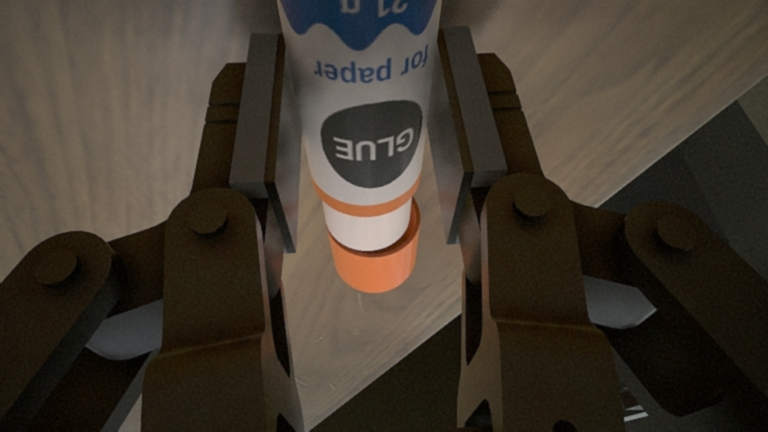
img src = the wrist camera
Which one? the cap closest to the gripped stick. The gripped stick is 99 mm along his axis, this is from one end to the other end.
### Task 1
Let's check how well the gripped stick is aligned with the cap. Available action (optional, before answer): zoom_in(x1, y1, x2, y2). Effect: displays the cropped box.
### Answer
zoom_in(180, 0, 520, 340)
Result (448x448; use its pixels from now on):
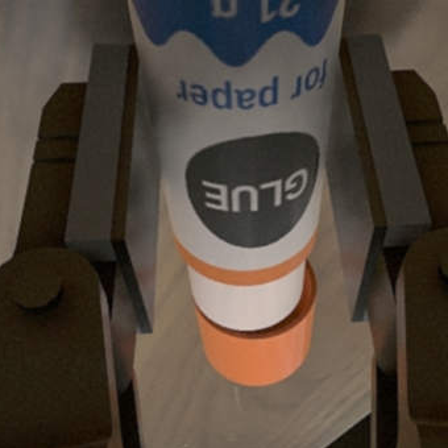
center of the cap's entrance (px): [254, 284]
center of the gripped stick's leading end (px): [247, 281]
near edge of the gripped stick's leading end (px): [249, 330]
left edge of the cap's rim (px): [197, 287]
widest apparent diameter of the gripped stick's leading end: 112 px
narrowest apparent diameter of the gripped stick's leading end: 93 px
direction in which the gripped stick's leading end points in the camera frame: [-0.01, 0.54, 0.84]
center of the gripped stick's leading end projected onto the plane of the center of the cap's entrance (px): [247, 285]
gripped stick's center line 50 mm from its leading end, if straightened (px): [236, 104]
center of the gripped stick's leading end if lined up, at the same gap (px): [254, 280]
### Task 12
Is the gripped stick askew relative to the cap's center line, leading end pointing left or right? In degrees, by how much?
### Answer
left, 1 degree
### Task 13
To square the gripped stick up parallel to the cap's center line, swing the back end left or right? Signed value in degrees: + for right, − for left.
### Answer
-1
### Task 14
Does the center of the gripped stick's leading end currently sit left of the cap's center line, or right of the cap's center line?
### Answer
left
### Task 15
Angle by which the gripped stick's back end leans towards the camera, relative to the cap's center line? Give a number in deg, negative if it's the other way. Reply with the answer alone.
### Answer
1
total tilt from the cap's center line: 1 degree
